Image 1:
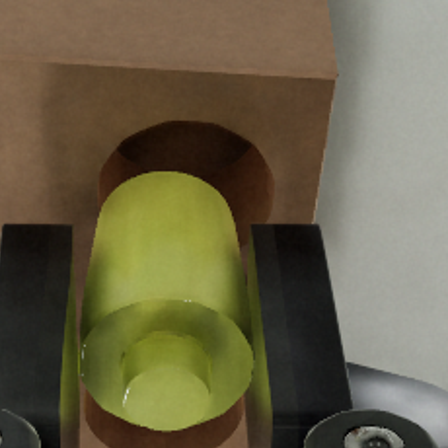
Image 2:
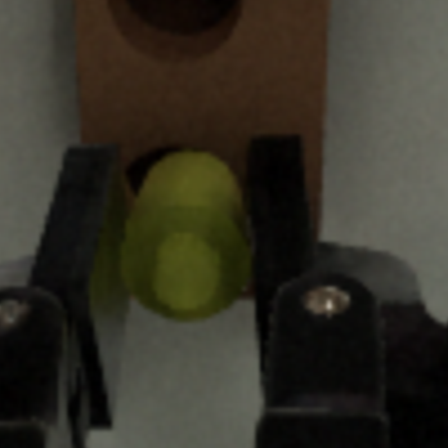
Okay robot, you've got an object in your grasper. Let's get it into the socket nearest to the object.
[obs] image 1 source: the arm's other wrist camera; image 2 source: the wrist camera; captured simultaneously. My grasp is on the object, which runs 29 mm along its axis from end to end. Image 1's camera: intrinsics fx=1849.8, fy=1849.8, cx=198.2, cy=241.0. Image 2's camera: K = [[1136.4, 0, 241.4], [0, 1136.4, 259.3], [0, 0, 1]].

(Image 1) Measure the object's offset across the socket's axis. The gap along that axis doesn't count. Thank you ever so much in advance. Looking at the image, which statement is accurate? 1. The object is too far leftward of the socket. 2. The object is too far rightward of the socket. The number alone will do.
1
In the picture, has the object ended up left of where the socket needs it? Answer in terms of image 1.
Yes
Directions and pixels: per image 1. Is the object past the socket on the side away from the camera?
Yes
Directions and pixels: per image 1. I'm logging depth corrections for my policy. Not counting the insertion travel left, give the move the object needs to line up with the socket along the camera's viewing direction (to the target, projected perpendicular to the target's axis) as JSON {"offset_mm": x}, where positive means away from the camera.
{"offset_mm": -2.4}
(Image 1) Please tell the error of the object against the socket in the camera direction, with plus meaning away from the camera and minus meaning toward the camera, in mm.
+2.4 mm
